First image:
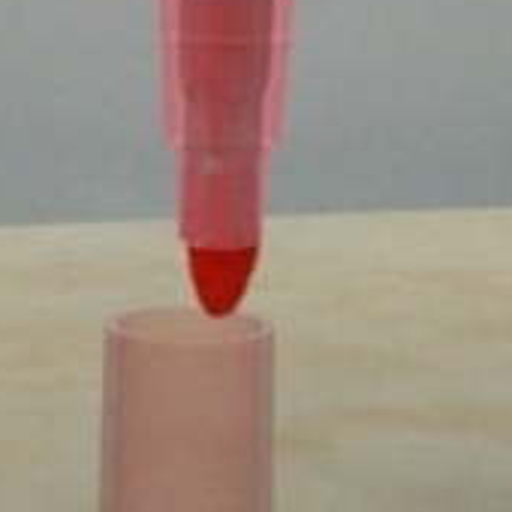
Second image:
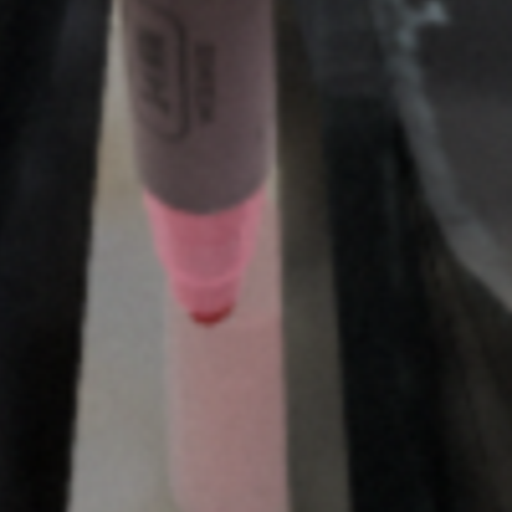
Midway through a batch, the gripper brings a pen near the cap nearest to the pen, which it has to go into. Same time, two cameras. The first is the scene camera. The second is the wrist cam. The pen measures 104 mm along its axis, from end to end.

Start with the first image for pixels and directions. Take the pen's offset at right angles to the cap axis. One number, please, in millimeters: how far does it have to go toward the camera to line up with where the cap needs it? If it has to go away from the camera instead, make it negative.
-5.9 mm

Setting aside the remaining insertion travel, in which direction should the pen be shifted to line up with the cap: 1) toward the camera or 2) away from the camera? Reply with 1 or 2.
2

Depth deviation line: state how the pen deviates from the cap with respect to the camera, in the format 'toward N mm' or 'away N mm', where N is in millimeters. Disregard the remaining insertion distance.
toward 5.9 mm

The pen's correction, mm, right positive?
-2.0 mm

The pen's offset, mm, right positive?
2.0 mm

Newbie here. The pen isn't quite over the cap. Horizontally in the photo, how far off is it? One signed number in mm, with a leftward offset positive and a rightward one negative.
-2.0 mm
